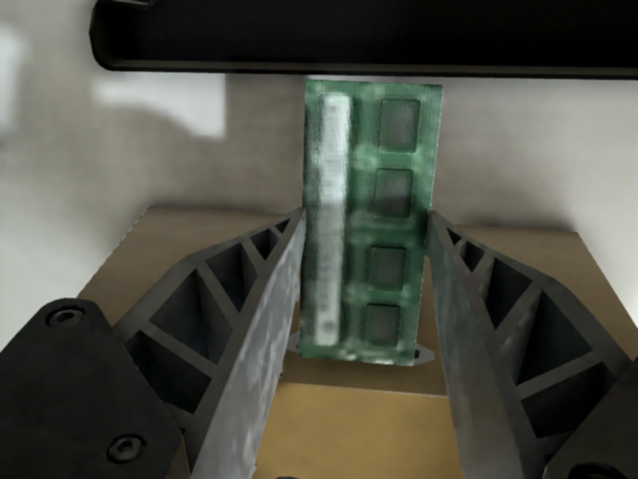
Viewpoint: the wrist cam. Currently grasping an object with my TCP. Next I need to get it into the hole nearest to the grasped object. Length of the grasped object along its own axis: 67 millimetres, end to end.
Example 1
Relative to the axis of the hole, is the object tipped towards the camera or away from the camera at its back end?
away
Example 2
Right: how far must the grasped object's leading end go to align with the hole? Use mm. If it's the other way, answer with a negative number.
0.1
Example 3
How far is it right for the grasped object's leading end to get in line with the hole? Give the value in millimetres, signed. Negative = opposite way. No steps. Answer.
0.1
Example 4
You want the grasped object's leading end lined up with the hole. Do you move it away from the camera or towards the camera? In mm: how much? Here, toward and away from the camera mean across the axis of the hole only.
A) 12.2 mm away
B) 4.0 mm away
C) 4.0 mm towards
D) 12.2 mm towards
A
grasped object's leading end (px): (355, 360)
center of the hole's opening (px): (356, 347)
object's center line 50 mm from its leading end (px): (368, 162)
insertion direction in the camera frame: [-0.02, 0.87, 0.50]
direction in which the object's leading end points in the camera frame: [-0.03, 0.93, 0.36]
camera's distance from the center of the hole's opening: 15.5 cm
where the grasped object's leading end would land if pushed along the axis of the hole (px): (354, 379)
